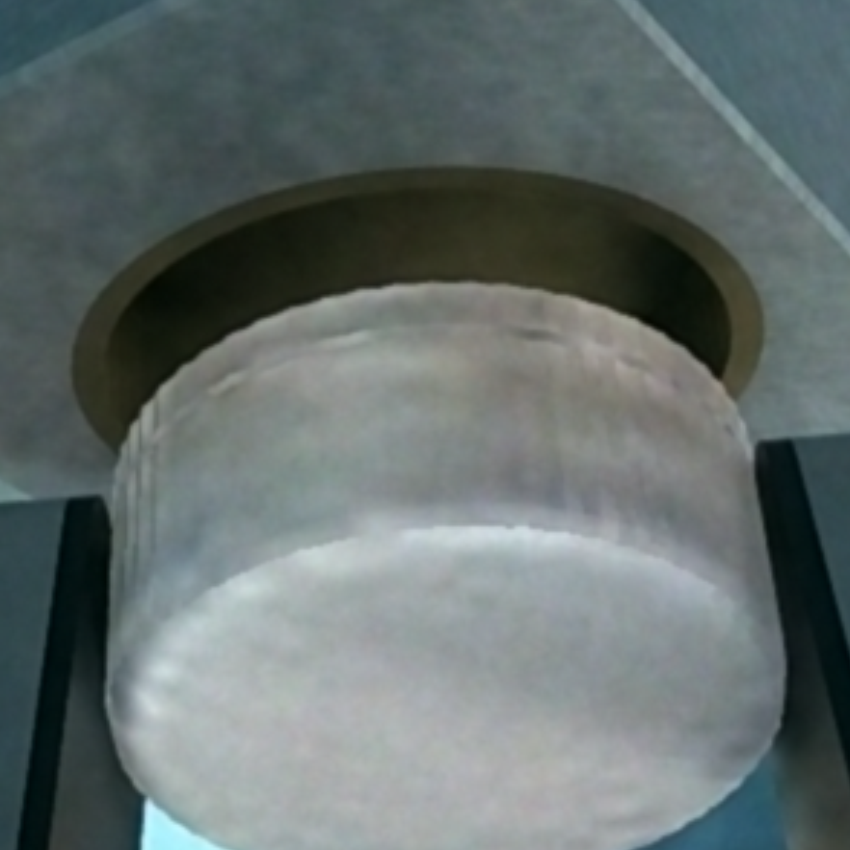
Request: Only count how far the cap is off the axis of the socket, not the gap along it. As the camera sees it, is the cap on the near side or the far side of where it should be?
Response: the near side
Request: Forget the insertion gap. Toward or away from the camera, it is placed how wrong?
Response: Too much toward the camera
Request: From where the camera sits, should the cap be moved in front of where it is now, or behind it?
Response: behind
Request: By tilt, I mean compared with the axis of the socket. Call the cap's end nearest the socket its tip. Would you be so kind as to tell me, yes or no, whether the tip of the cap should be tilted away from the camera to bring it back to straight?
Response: No
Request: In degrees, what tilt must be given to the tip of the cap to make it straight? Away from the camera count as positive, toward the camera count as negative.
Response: -9°
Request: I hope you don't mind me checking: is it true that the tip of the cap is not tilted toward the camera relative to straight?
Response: Yes
